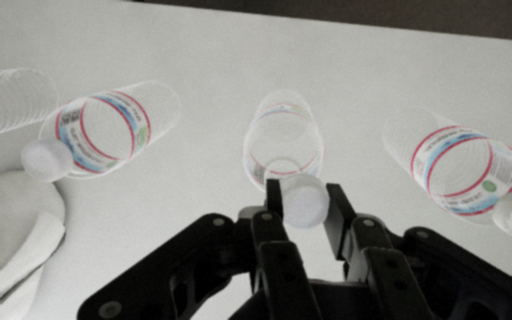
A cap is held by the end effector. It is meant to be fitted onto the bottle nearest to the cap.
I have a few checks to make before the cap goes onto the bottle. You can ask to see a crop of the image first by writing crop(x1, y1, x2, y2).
crop(240, 120, 360, 240)
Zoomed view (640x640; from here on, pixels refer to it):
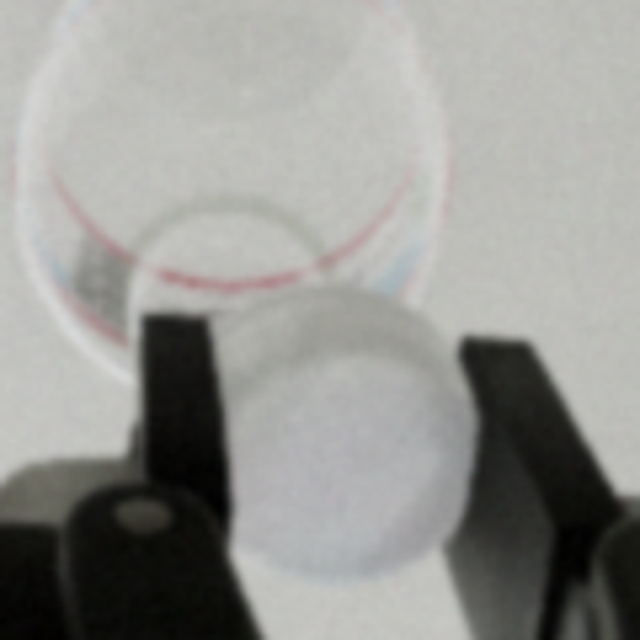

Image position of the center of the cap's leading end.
(324,411)

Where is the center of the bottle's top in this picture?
(226,341)

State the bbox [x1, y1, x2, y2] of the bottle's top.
[129, 250, 326, 429]

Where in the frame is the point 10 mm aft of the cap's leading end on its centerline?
(336,459)

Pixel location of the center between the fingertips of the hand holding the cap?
(321,413)

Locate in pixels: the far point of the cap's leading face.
(329,534)

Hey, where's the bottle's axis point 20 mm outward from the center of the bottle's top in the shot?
(225,423)

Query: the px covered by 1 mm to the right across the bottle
8.8

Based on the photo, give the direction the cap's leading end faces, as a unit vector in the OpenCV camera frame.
[0.03, -0.34, 0.94]

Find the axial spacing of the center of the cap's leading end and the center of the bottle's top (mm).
22.1 mm

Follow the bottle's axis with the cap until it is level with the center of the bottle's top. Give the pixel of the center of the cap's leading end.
(315,321)

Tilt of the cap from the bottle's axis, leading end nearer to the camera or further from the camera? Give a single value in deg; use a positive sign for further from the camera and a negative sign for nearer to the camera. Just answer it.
1

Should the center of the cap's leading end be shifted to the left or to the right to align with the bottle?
left

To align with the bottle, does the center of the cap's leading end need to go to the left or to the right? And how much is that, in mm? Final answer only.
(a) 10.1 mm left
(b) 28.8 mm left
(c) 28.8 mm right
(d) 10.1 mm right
a

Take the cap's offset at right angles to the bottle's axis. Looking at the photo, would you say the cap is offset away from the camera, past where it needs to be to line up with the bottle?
No

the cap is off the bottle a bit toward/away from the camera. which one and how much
toward, 2.1 mm
